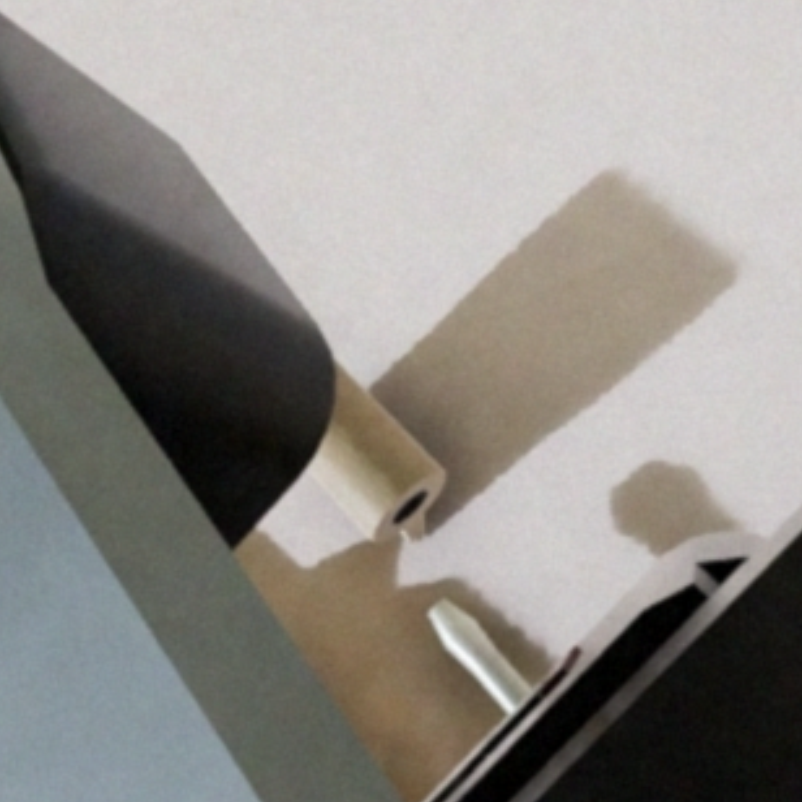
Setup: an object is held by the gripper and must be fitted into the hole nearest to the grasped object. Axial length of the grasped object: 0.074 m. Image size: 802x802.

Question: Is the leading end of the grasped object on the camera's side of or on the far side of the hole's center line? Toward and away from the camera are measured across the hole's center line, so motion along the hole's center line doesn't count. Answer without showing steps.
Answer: Far side
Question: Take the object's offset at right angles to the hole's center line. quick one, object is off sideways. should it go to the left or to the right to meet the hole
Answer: to the right
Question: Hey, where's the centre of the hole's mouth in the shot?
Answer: (410, 507)
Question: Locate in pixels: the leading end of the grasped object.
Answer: (436, 607)
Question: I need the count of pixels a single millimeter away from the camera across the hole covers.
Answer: 2.0
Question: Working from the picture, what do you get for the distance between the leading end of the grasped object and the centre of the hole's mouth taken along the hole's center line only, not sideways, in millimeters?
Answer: 11.6 mm
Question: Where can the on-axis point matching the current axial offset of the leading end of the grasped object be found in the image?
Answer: (466, 567)
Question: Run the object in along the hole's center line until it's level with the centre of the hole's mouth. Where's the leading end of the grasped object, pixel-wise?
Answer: (382, 547)
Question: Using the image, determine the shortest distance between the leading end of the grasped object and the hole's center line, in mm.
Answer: 8.4 mm
